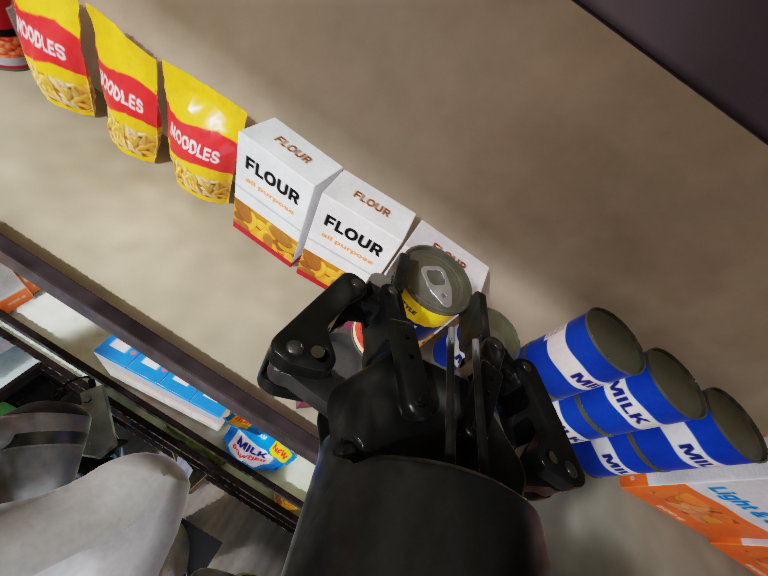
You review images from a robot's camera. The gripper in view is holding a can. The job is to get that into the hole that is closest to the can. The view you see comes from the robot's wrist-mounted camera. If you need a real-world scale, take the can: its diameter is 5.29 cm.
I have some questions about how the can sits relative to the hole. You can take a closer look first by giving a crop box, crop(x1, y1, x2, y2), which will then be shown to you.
crop(270, 230, 490, 450)
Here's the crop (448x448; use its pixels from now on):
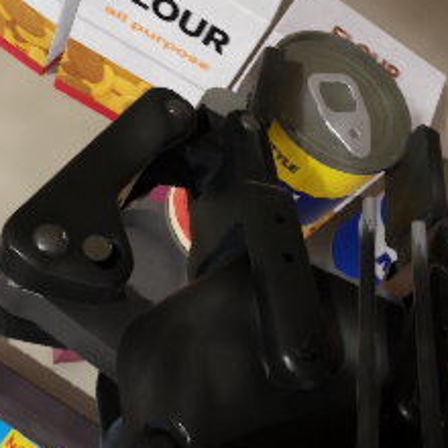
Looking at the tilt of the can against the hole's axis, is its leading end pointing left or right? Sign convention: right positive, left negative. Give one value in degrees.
-1
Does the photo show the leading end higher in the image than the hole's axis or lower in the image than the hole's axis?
lower
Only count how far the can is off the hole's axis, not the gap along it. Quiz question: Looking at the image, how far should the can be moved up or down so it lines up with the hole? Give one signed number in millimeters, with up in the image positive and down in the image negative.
+6 mm
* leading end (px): (224, 216)
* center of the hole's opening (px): (145, 257)
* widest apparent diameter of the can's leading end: 126 px
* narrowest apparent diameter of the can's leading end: 104 px
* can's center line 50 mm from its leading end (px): (279, 159)
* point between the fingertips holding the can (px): (337, 103)
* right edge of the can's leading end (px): (280, 227)
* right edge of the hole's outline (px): (195, 266)
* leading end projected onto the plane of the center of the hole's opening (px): (171, 274)
